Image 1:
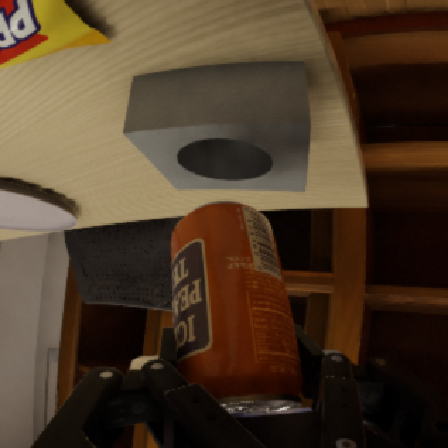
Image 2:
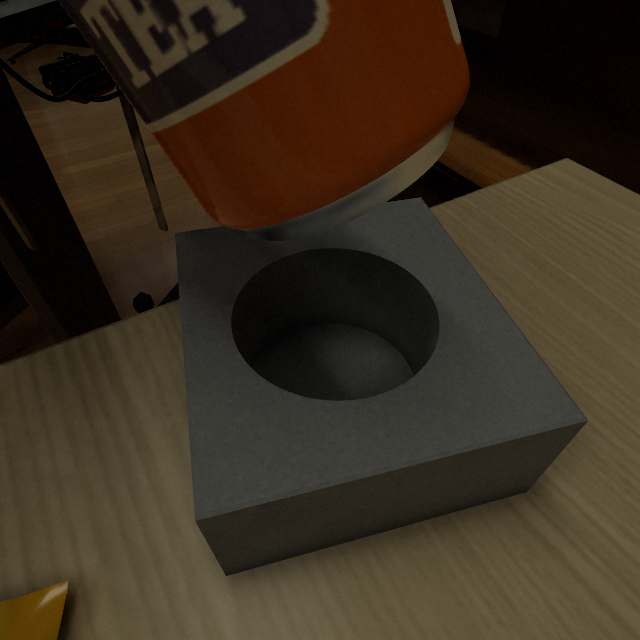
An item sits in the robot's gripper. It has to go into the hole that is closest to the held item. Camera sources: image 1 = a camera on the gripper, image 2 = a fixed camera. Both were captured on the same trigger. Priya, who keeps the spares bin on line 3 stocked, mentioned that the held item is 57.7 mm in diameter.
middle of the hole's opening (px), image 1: (224, 162)
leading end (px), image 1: (220, 228)
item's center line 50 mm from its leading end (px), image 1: (230, 304)
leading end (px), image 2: (345, 176)
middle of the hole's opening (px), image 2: (335, 312)
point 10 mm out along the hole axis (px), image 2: (336, 286)
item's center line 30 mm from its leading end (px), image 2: (274, 28)
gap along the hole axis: 42 mm
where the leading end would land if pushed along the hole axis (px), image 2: (338, 312)
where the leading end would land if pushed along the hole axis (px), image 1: (224, 162)
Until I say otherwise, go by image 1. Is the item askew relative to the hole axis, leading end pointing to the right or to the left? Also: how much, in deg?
left, 10°
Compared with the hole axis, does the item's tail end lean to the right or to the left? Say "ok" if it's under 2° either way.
right
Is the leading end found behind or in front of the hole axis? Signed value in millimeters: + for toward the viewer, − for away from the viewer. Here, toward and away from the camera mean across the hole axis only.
-1
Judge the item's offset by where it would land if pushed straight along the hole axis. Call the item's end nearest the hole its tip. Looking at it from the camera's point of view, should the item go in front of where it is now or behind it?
front
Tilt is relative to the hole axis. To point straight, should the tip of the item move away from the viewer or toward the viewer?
toward
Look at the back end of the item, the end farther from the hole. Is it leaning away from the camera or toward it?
Toward it
